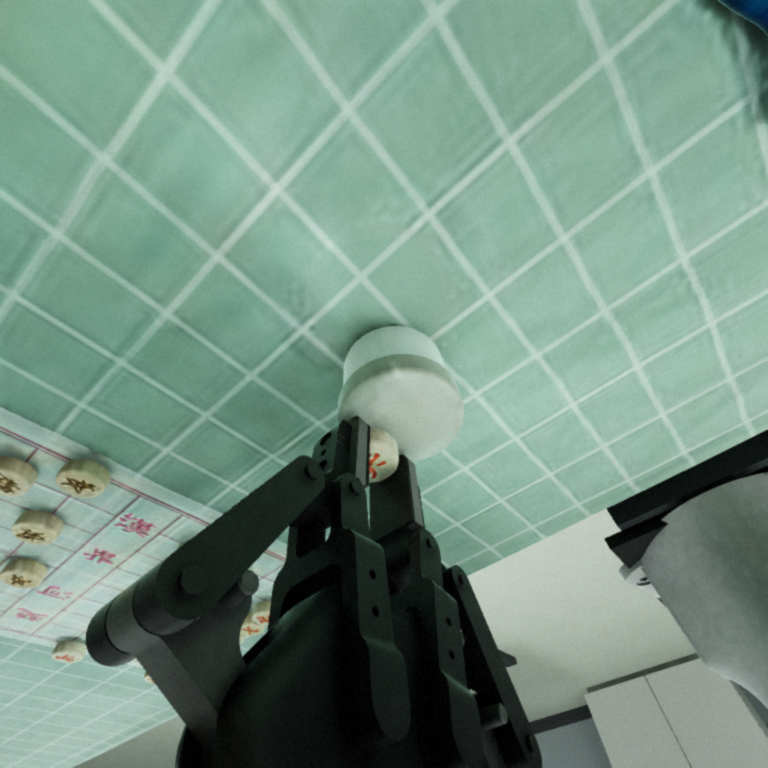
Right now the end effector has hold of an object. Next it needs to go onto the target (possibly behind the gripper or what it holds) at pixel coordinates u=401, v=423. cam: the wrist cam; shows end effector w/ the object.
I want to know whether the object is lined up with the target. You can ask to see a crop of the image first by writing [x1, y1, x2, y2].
[180, 270, 540, 630]
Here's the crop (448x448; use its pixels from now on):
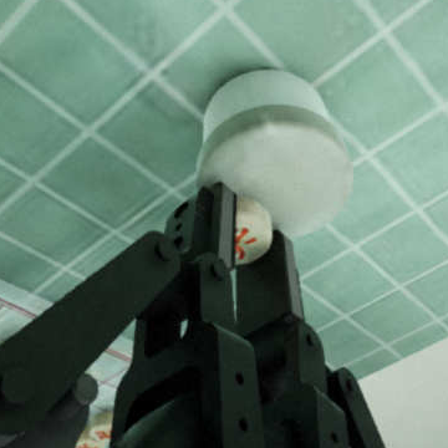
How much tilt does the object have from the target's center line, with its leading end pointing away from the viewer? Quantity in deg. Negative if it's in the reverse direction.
3.6
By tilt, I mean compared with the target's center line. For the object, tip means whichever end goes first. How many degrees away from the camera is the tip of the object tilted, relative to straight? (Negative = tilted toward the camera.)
3.6°
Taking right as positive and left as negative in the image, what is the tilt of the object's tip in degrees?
3.2°
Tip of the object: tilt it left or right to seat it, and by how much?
Left by 3.2°
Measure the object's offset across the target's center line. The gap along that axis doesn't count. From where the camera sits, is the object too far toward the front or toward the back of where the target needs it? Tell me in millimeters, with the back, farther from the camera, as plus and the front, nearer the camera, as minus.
+11 mm
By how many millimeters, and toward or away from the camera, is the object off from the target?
11 mm away from the camera.
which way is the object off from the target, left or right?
left
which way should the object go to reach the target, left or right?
right
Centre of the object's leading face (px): (236, 221)
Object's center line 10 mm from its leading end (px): (236, 241)
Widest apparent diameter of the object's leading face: 69 px
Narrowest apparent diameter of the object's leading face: 51 px
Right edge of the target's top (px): (353, 182)
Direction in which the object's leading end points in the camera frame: [-0.01, -0.54, 0.84]
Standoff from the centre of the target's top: 2 mm
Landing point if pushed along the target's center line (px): (236, 218)
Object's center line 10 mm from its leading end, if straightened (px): (237, 242)
